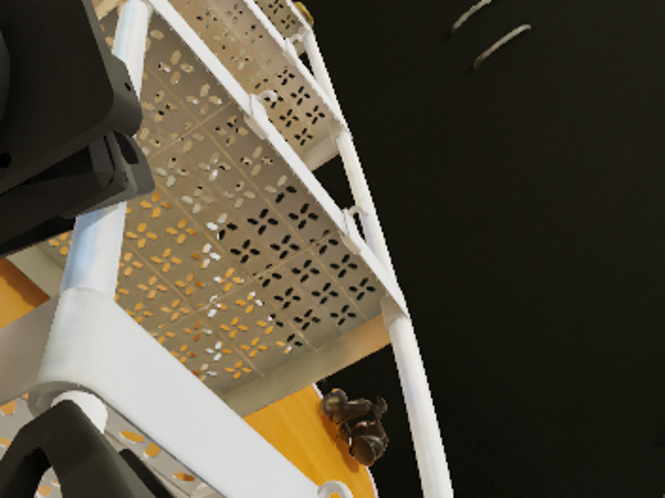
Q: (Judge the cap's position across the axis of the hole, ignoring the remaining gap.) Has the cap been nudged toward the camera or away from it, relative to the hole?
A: Toward it

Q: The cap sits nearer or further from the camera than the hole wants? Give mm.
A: Nearer, 4.2 mm.

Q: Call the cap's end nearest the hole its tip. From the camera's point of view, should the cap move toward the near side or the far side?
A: Toward the far side.

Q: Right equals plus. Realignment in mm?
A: -3.3 mm

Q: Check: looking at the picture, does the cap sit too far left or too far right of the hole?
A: Too far right

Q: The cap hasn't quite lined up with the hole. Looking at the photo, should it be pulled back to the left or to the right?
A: It should be pulled back to the left.
